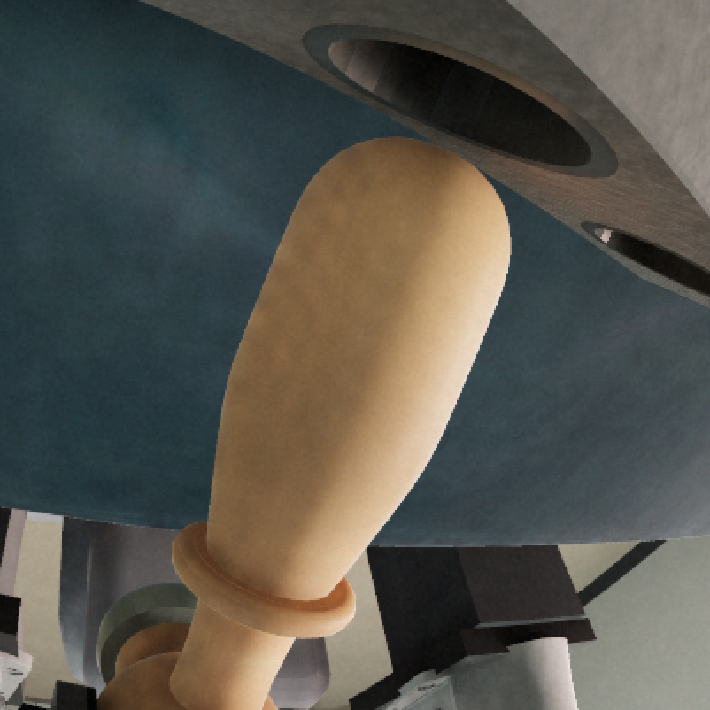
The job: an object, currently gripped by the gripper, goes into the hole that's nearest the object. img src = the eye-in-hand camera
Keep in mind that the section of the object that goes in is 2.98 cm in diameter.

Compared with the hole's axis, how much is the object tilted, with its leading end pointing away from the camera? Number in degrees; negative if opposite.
12

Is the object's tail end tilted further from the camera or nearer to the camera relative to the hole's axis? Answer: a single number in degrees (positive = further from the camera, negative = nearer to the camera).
-12

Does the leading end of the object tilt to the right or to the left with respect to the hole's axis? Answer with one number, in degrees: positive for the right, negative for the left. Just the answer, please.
-1

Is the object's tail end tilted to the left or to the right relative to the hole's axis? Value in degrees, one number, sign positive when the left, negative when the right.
-1

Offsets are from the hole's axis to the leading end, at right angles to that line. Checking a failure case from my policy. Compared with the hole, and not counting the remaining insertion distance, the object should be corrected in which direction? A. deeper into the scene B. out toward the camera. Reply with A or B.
B

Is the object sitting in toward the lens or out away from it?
out

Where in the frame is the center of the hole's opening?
(458, 106)

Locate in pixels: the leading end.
(436, 155)

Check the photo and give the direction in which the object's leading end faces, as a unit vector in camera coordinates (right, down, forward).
[0.38, -0.92, -0.03]

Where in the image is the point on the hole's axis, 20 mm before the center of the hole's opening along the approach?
(388, 272)

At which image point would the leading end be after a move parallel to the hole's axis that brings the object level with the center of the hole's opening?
(445, 134)

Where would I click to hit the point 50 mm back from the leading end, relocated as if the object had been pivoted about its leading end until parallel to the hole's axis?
(306, 464)

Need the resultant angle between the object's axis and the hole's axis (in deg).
12 degrees
